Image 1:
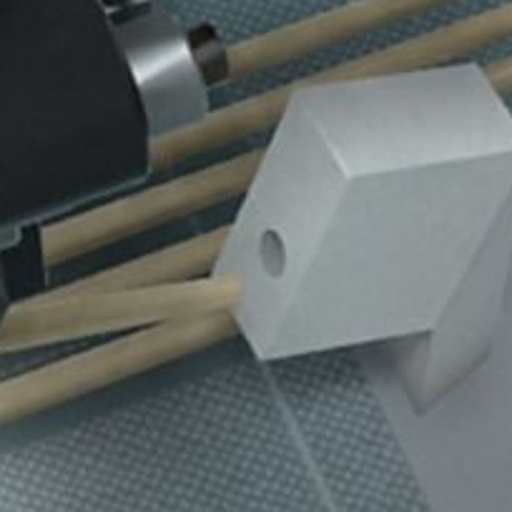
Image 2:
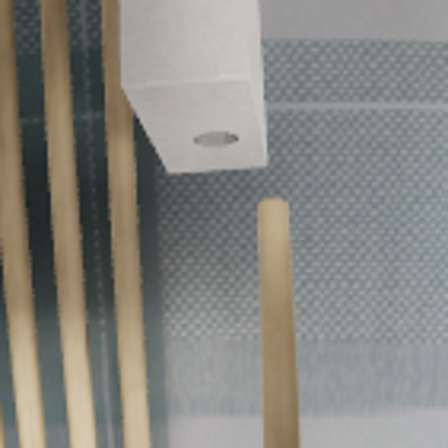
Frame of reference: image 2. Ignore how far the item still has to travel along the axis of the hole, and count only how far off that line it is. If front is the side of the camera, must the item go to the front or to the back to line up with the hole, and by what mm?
To the back, 4.4 mm.
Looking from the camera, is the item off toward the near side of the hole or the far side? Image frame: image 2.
Near side
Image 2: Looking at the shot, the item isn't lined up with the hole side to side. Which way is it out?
Right
